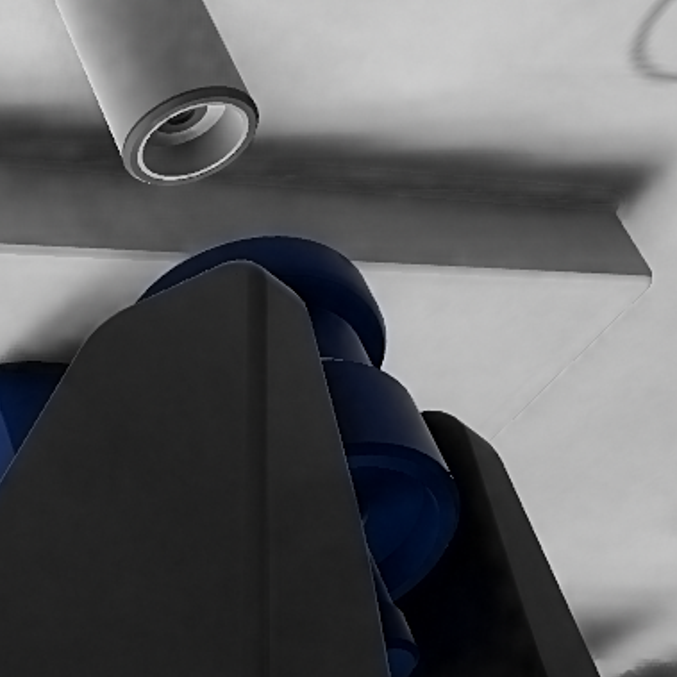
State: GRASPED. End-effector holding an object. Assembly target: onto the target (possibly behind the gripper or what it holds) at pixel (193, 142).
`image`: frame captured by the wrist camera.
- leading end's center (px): (241, 333)
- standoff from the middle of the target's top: 13 mm
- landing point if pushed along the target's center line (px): (162, 158)

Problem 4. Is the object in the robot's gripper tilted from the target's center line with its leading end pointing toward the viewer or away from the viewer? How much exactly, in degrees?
15° away

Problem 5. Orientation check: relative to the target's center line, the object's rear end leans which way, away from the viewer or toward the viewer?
toward

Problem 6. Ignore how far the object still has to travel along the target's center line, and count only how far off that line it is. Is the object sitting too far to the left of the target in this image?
Yes

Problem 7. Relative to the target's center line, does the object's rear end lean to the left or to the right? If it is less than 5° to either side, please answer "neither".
neither
